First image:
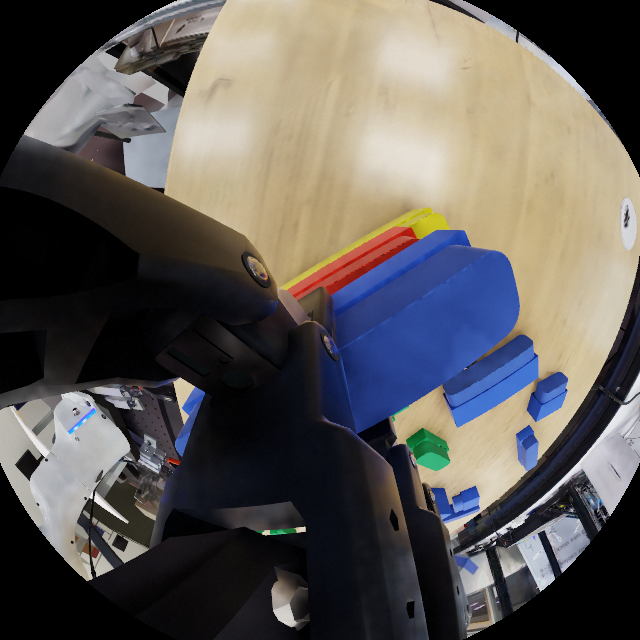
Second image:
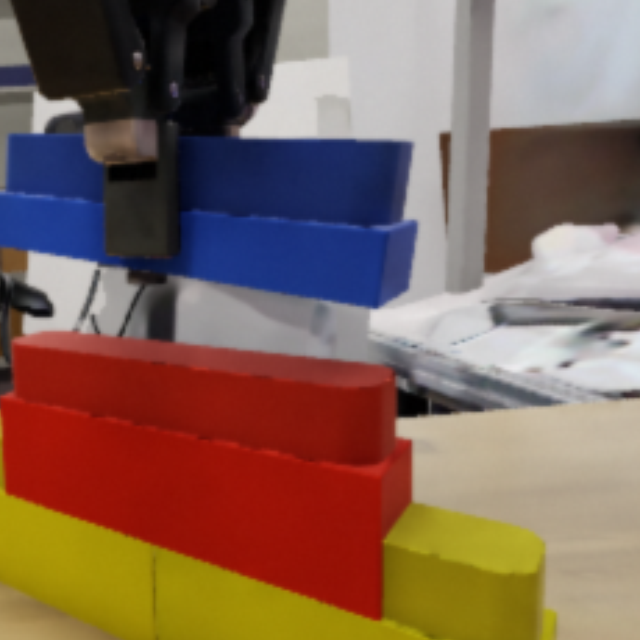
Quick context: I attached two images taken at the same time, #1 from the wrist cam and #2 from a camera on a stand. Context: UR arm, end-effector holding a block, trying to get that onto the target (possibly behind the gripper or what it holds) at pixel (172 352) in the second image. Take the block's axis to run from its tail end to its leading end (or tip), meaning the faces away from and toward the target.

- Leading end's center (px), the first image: (326, 342)
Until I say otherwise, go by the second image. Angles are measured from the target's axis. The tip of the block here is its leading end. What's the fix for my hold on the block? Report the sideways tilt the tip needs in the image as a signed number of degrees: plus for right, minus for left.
6°
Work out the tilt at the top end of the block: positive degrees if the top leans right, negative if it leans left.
+6°
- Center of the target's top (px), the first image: (329, 315)
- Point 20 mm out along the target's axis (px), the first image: (328, 332)
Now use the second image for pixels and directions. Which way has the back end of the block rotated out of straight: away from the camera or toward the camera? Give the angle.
Toward the camera, 4°
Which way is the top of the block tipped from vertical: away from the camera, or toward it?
toward
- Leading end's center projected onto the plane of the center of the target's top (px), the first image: (328, 316)
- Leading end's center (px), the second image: (167, 263)
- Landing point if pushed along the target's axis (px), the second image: (170, 352)
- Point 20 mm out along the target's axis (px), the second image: (170, 290)
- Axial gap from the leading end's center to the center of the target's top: 28 mm
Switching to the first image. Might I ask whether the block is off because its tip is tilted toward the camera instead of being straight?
No
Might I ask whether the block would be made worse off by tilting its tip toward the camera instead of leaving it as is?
No
